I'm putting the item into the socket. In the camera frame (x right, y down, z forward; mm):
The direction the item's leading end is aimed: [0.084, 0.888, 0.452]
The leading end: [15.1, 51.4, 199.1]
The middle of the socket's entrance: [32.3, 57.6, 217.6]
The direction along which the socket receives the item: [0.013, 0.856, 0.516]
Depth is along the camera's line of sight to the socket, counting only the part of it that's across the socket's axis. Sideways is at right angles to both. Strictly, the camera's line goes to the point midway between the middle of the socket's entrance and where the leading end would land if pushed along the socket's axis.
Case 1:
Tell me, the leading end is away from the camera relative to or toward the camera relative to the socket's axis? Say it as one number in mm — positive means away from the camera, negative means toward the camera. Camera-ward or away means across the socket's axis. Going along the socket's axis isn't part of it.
-14.9
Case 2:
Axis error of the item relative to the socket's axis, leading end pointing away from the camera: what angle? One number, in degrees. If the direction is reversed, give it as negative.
-3
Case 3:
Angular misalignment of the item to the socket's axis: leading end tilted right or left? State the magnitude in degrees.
5 degrees right
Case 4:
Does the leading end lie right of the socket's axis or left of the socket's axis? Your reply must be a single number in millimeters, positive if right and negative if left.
-15.0
